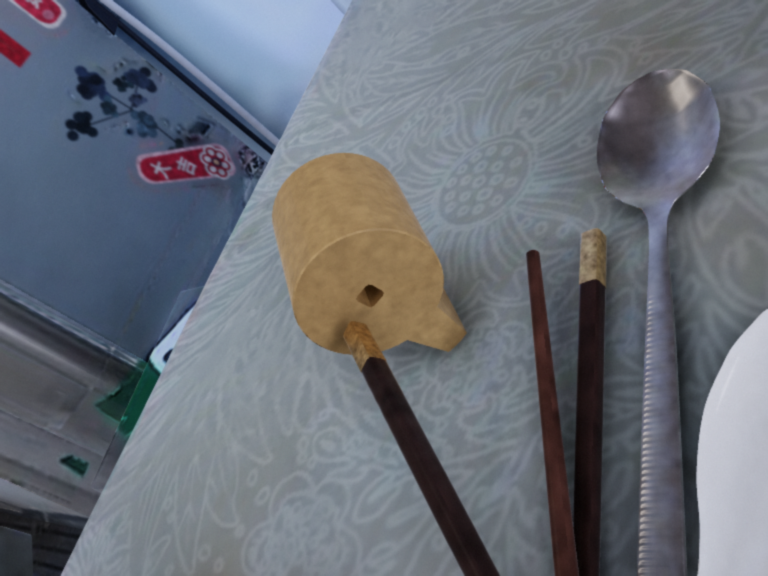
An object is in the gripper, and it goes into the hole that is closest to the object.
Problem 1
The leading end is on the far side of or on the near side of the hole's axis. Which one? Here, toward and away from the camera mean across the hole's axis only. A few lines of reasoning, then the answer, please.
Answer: Leading end at (354, 329), hole at (370, 296)
Gap along the axis ≈ 6.5 mm
Pushed straight in, it lands at (350, 317)
Its miss has a component of 13.8 px to the far side
Scale that way ≈ 2.29 px/mm
Offset = 13.8 / 2.29 = 6.0 mm
=> Far side
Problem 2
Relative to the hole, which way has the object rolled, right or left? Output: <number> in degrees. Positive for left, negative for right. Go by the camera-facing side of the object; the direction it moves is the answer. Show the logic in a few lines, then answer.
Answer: Across its leading end, its midline runs from (350, 337) to (358, 320)
Matched to the hole, that would run from (348, 337) to (360, 321)
So it's rolled about 12° left
=> 12
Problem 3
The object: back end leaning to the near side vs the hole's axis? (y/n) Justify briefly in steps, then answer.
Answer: Leading end at (354, 329)
50 mm back along its center line: (403, 423)
If it were straight, that would be at (390, 437)
The difference has a component of 8.0 px to the near side
At about 2.38 px/mm, that's 8.0 / 2.38 = 3.4 mm
Its back end leans asin(3.4 / 50) = 4° that way, so its leading end points to the far side
=> Yes
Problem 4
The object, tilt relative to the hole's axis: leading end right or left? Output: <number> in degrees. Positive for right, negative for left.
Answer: -5
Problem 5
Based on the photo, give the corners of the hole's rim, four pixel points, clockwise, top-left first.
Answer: (368, 283), (385, 292), (371, 308), (354, 299)
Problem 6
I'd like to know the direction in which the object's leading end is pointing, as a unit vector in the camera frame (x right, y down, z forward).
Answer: [-0.31, -0.49, 0.82]
